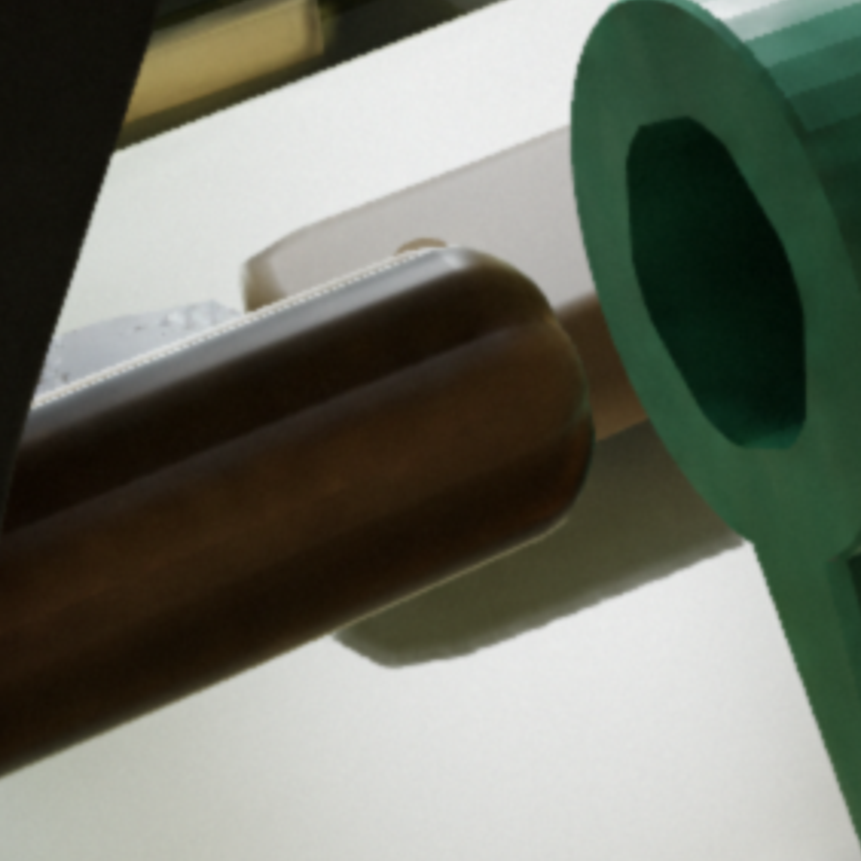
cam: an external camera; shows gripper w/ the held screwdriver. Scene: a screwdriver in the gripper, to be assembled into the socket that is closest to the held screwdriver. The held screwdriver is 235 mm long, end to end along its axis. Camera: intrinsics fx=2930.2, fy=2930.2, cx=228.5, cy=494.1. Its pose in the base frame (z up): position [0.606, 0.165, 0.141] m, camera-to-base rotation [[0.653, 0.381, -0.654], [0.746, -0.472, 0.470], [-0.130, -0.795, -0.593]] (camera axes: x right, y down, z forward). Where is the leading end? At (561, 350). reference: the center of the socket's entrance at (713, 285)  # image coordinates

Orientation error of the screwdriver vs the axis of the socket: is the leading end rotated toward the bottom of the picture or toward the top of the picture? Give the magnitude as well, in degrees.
Up, 5°
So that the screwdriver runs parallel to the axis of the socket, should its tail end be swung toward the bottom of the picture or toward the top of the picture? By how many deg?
Up, 5°
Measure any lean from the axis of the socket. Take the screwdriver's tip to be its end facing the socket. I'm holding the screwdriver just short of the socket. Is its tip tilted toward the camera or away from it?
Toward the camera.
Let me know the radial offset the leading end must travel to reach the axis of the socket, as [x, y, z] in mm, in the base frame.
[3.0, -1.0, 3.2]
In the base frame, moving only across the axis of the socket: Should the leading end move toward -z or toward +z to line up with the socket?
+z
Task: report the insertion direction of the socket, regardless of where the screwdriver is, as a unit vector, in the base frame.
[0.31, 0.95, 0.00]
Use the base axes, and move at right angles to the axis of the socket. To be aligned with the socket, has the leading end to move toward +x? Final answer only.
Yes
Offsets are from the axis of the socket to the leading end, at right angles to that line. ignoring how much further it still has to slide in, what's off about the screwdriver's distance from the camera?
it's too far
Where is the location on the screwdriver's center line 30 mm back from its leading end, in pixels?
(180, 527)
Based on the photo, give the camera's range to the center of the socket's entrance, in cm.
20.7 cm
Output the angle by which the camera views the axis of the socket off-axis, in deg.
66°
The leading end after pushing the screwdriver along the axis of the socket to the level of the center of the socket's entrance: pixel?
(691, 303)
